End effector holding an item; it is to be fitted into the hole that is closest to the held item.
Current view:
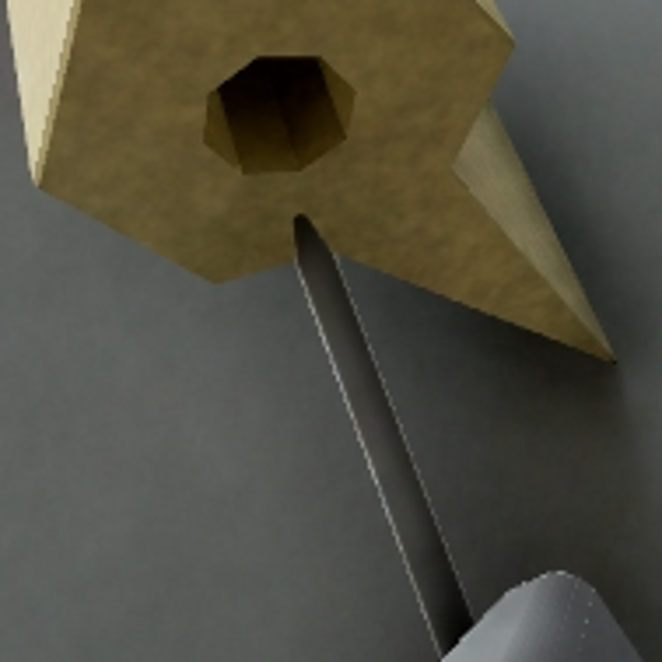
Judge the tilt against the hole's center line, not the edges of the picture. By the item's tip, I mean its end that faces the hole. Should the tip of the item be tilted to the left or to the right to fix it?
The tip should be tilted to the right.
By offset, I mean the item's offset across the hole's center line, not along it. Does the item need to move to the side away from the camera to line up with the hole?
No
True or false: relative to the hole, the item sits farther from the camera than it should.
True
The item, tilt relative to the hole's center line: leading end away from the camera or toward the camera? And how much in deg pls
Toward, 14.3°
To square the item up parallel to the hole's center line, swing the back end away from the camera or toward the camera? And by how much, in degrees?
Toward, 14.3°
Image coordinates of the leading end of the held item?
[299, 216]
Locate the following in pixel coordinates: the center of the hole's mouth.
[279, 117]
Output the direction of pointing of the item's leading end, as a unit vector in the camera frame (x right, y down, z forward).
[-0.35, -0.86, 0.36]
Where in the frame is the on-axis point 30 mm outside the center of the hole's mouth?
[446, 627]
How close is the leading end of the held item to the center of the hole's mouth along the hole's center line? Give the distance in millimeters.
2.4 mm
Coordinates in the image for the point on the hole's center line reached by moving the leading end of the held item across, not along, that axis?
[289, 147]
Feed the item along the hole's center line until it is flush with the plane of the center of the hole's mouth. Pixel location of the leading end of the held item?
[289, 186]
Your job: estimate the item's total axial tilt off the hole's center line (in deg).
14.5°
